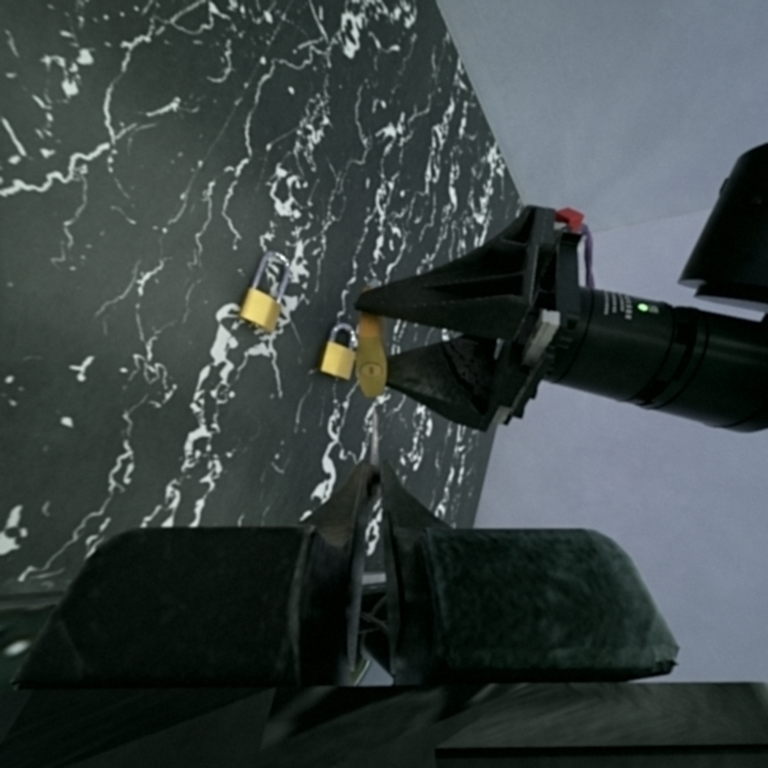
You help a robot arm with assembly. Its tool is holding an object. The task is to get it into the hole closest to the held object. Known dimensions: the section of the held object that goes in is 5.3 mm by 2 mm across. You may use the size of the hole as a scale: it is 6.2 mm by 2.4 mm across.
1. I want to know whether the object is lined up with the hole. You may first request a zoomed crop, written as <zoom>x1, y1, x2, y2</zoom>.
<zoom>260, 320, 440, 500</zoom>
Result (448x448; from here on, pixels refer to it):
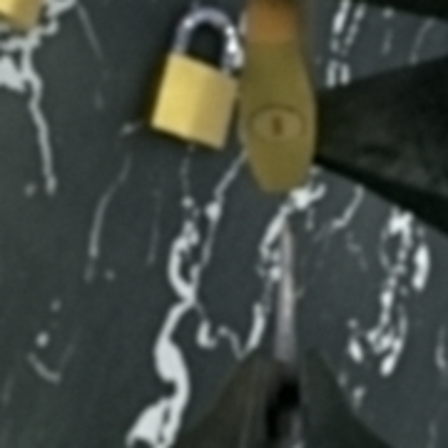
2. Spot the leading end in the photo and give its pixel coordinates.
[287, 221]
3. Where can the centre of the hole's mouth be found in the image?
[277, 125]
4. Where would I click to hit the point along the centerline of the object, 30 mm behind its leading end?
[284, 388]
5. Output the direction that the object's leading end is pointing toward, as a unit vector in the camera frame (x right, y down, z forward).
[0.01, -0.96, 0.28]
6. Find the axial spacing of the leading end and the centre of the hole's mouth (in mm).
26 mm
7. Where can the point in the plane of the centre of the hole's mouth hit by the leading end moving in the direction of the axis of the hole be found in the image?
[290, 115]
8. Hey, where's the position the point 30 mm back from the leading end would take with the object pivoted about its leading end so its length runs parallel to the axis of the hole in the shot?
[282, 375]
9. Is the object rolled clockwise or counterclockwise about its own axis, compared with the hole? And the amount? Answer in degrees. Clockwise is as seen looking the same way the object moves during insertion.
Hard to tell from this view: probably between 15° clockwise and 21° counterclockwise. I'd look again from closer, or from another side.
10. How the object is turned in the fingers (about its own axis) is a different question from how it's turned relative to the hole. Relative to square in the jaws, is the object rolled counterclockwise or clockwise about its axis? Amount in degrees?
Hard to tell from this view: somewhere between 3° counterclockwise and 39° counterclockwise. A closer look or another angle would help.
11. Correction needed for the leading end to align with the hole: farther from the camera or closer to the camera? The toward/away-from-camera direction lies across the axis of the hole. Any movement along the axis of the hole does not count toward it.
Farther
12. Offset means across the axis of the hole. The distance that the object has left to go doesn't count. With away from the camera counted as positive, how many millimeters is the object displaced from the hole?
-4 mm
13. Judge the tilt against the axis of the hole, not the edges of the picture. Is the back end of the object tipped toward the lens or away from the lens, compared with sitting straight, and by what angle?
Away from the lens, 22°
